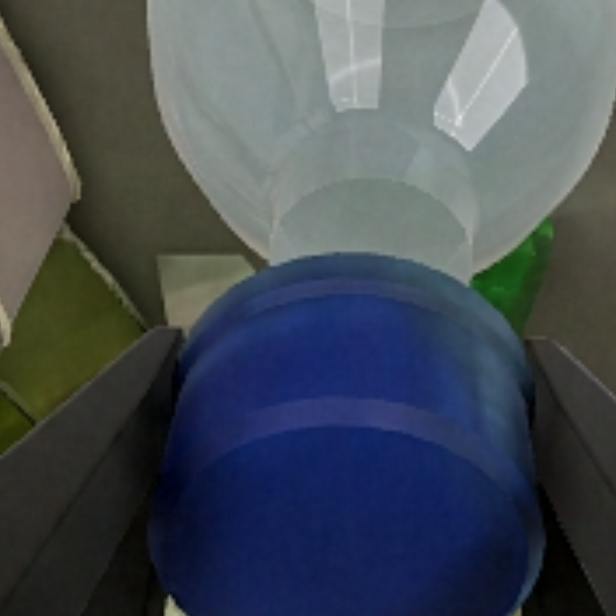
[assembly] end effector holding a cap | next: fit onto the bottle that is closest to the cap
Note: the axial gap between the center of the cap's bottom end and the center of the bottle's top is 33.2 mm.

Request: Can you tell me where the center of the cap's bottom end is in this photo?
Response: (353, 402)
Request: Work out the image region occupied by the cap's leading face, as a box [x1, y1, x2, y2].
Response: [174, 252, 533, 529]
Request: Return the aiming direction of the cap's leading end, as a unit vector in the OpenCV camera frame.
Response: [0.01, -0.51, 0.86]
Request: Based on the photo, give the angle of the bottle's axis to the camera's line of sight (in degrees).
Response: 36.4°
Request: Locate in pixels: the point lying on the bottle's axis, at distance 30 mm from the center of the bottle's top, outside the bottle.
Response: (358, 435)
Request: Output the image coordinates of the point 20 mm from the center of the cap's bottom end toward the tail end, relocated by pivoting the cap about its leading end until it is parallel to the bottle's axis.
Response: (340, 568)
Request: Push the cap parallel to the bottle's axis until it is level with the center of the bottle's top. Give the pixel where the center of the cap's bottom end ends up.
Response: (368, 215)
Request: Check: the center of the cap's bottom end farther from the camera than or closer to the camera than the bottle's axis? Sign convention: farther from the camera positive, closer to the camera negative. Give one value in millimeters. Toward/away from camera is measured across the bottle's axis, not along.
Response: -8
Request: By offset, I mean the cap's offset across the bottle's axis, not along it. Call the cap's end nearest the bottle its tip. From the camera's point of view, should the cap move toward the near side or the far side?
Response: Toward the far side.
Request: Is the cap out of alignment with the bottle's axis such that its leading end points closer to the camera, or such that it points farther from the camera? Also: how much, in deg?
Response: farther, 2.1°
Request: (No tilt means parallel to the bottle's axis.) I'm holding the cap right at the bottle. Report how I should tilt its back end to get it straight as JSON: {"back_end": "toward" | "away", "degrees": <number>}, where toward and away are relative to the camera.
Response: {"back_end": "away", "degrees": 2.1}
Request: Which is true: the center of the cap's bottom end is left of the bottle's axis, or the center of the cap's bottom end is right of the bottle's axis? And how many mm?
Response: left, 1 mm
